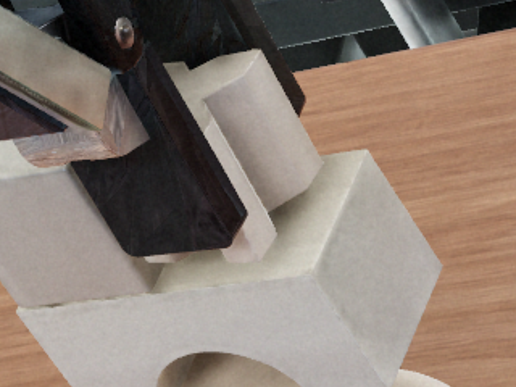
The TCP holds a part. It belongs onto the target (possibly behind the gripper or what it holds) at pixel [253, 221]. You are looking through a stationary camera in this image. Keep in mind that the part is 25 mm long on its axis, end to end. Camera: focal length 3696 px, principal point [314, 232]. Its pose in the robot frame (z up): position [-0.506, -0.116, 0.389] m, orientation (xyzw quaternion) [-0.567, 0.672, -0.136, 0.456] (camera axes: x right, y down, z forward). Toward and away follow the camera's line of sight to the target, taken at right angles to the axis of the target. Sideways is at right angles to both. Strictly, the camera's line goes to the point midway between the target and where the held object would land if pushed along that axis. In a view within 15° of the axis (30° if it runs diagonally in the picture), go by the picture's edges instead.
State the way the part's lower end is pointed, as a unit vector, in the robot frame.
[-0.03, 0.05, -1.00]
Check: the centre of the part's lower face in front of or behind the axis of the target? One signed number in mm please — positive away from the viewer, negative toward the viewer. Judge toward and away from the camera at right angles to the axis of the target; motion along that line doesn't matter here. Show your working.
Lower end at [235, 213], target at [253, 221]
Gap along the axis ≈ 4.8 mm
Pushed straight on, it lands at [248, 233]
Its miss has a component of 7.7 px toward the viewer
Scale that way ≈ 3.26 px/mm
Offset = 7.7 / 3.26 = 2.4 mm
Final answer: -2.4
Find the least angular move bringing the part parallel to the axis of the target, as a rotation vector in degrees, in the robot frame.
[-3, -1, 0]
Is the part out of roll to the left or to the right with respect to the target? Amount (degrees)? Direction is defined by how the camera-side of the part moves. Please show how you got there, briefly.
Across its lower end, its midline runs from [202, 263] to [267, 164]
Matched to the target, that would run from [208, 263] to [261, 164]
So it's rolled about 6° to the left
Final answer: 6° left
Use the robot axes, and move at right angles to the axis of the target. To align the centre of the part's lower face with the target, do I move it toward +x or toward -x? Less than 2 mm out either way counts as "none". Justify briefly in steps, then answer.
Move to the right ≈ 1.7 mm, along [0.41, -0.91, 0.00]
Move away from the viewer ≈ 2.4 mm, along [0.91, 0.41, 0.00]
x: 1.7 × 0.41 + 2.4 × 0.91 = 2.9 mm
Final answer: +x
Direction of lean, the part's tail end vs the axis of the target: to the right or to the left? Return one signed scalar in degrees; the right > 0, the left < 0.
3
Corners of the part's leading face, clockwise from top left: [211, 165], [325, 162], [260, 263], [144, 263]
